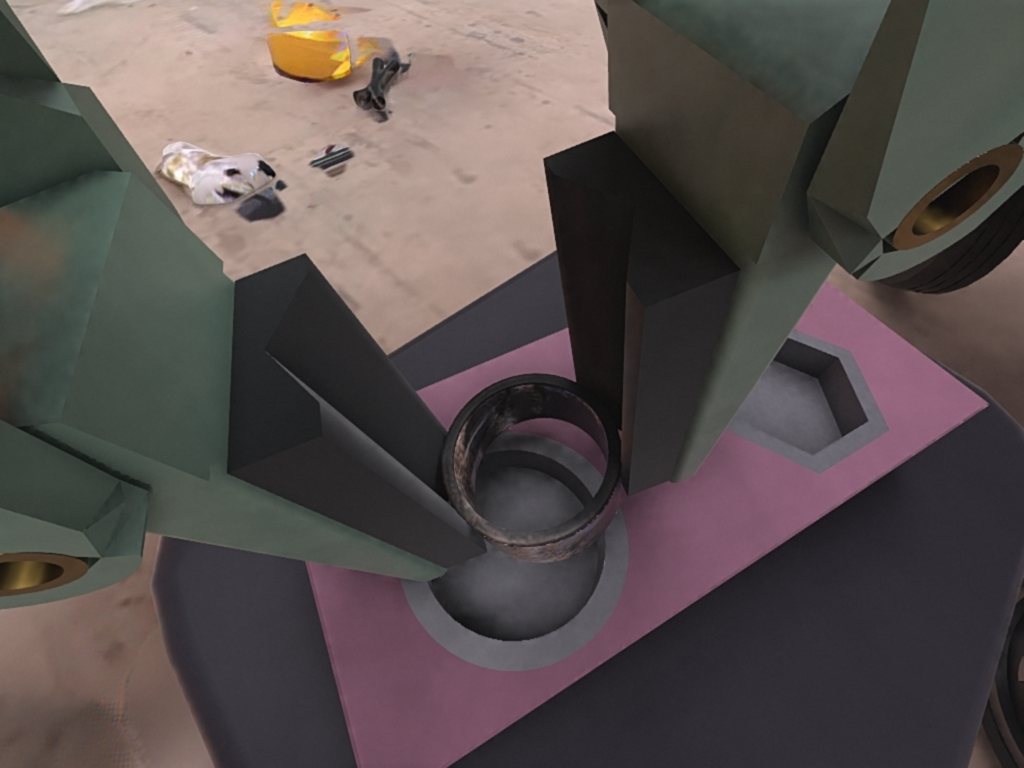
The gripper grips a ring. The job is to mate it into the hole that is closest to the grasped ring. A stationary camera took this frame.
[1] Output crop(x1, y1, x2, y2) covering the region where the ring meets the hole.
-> crop(260, 230, 750, 720)
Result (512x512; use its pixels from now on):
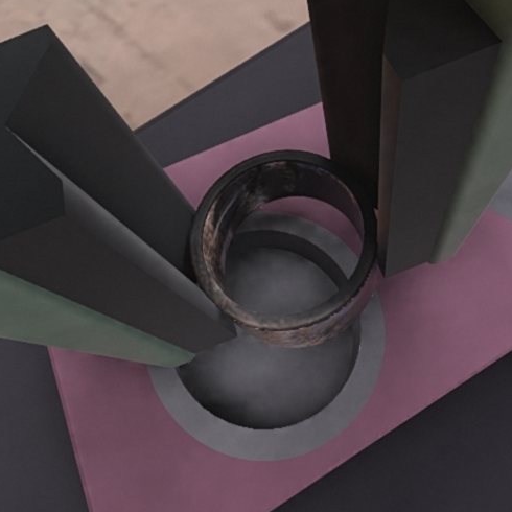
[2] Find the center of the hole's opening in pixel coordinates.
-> [264, 318]
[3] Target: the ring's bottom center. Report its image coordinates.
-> [293, 259]
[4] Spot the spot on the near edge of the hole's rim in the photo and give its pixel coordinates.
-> [253, 429]
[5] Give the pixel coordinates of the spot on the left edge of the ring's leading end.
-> [214, 257]
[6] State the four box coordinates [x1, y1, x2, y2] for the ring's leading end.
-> [214, 187, 377, 347]
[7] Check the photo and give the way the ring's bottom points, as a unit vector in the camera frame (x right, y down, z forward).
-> [0.20, 0.50, 0.85]
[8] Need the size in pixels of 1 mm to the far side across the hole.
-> 5.8
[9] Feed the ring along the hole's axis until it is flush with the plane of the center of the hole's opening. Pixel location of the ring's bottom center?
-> [292, 267]
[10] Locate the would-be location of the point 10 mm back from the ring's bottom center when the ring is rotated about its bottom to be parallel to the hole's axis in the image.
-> [296, 236]
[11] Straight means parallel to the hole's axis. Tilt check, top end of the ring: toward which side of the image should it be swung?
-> Right
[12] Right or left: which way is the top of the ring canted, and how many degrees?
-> Left, 11 degrees
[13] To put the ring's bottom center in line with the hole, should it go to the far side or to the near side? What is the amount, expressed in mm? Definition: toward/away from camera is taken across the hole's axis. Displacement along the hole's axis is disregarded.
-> Near side, 9.7 mm
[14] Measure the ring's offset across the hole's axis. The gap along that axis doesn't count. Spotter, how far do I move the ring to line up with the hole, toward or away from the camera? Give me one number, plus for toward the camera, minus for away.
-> +9.7 mm
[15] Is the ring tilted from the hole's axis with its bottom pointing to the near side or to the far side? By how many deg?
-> Far side, 4 degrees
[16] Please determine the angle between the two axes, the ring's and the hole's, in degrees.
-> 12 degrees
